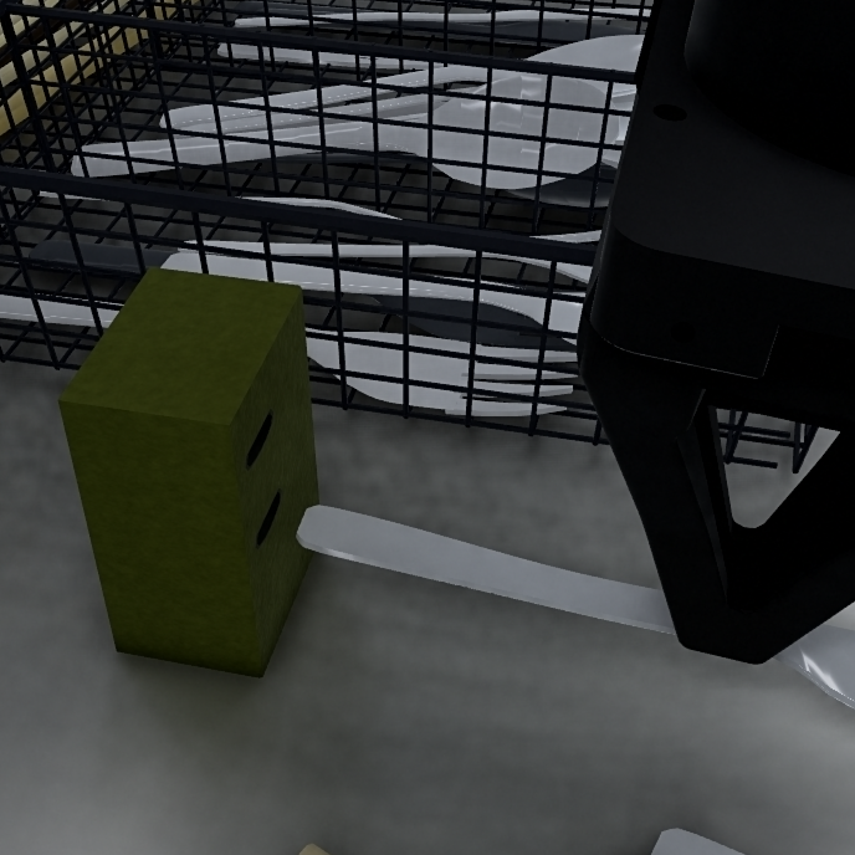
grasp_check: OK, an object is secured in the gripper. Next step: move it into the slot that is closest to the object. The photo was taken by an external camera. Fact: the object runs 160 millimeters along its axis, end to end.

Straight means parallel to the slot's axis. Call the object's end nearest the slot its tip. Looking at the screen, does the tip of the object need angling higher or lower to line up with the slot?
Lower
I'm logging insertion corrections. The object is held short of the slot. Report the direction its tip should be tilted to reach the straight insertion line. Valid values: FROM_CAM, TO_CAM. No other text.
FROM_CAM
